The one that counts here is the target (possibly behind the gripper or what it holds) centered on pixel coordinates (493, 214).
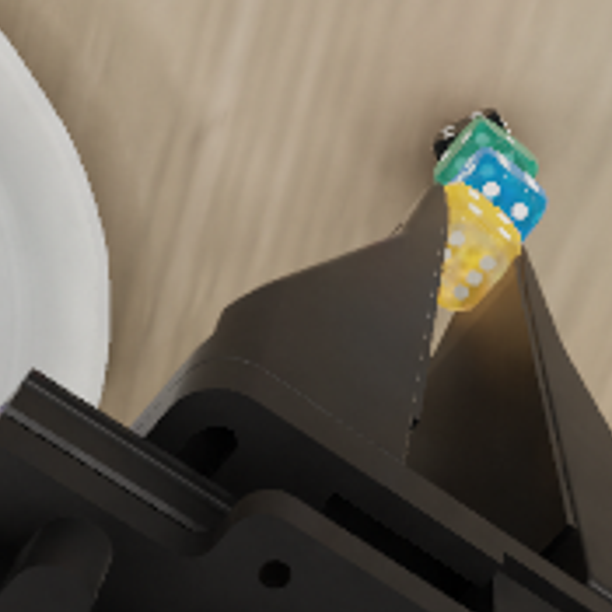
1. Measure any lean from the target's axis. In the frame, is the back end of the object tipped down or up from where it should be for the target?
down
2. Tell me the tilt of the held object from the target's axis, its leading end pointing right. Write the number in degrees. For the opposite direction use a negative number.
2
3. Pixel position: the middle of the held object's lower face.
[458, 229]
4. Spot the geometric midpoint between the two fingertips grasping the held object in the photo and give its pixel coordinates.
[459, 247]
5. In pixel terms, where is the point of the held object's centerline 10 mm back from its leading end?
[458, 254]
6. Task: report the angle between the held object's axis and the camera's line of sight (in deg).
22 degrees
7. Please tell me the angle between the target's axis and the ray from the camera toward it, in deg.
15 degrees
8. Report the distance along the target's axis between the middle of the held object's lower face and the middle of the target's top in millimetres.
Hard to tell when looking along the axis: about 0 to 13 mm. A look from the side would help.
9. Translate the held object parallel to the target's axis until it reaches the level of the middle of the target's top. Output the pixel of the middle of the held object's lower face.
[457, 216]
